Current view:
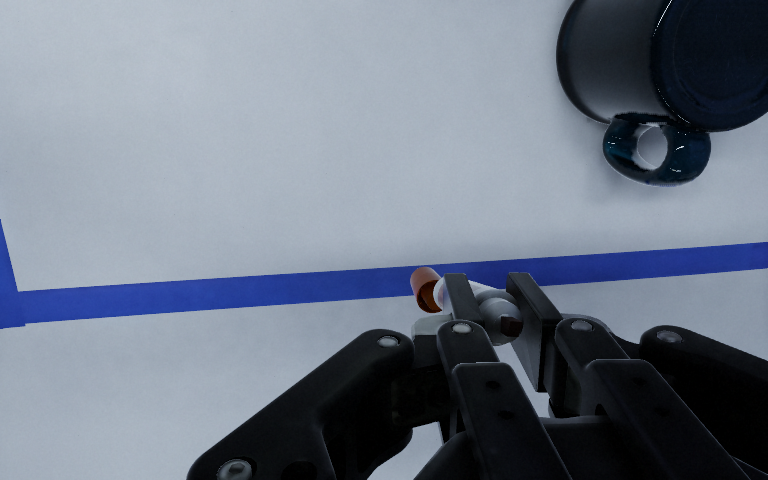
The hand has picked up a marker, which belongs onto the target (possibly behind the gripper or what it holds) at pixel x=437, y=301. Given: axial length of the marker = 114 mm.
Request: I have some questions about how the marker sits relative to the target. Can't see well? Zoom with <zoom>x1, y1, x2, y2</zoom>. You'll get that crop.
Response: <zoom>390, 230, 490, 330</zoom>
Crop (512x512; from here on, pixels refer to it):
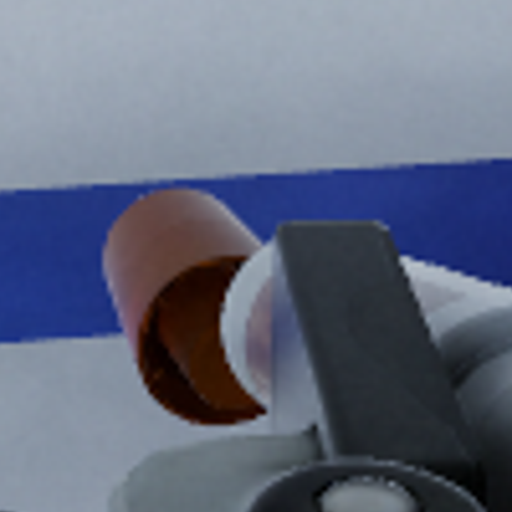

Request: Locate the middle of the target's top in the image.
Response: (241, 365)

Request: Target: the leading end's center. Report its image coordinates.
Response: (314, 325)

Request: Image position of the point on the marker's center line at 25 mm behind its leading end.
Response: (358, 350)

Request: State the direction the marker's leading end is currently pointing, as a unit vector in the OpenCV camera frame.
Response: [-0.01, 0.02, 1.00]

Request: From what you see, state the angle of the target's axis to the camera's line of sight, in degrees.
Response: 29

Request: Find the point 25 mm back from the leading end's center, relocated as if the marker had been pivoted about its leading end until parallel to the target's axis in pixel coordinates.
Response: (397, 447)

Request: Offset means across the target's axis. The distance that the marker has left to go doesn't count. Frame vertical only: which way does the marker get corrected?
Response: Toward the bottom

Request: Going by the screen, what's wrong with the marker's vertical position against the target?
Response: It's high

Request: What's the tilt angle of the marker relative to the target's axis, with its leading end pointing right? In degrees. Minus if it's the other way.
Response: +8

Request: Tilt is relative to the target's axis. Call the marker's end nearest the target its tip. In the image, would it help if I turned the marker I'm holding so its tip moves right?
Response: No

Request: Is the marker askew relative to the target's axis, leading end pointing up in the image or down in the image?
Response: down

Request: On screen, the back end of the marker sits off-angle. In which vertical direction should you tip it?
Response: Down
